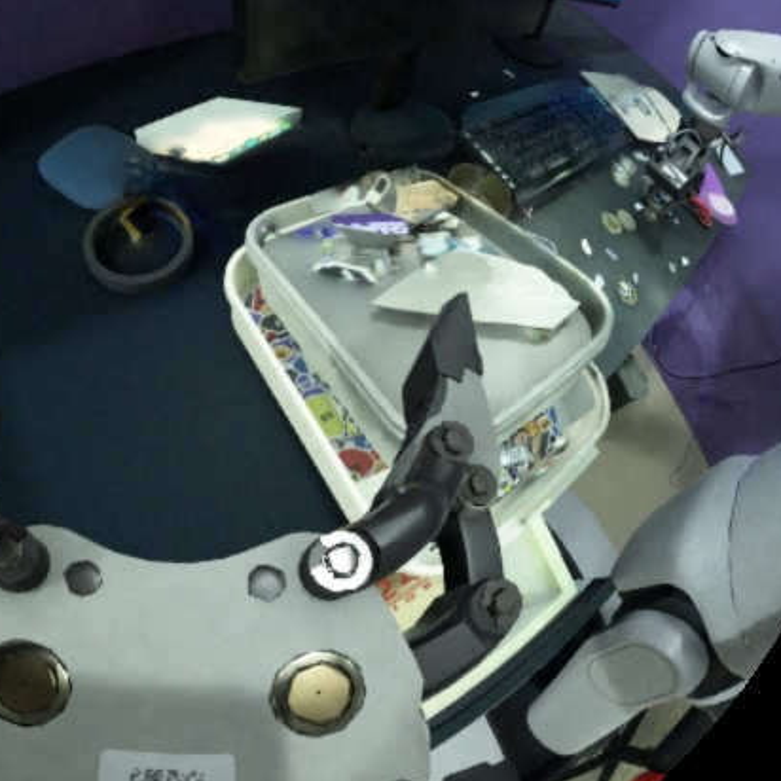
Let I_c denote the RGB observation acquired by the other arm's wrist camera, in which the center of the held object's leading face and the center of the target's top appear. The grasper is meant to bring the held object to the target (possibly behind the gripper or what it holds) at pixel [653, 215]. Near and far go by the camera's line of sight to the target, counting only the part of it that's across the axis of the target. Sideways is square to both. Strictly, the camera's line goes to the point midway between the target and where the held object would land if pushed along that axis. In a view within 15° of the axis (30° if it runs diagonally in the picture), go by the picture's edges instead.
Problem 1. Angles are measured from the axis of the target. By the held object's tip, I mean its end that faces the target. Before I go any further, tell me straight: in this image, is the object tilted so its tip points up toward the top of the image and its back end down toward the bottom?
No
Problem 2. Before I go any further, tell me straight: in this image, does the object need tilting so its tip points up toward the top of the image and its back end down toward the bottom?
Yes
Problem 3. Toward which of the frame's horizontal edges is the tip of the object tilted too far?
Toward the bottom edge
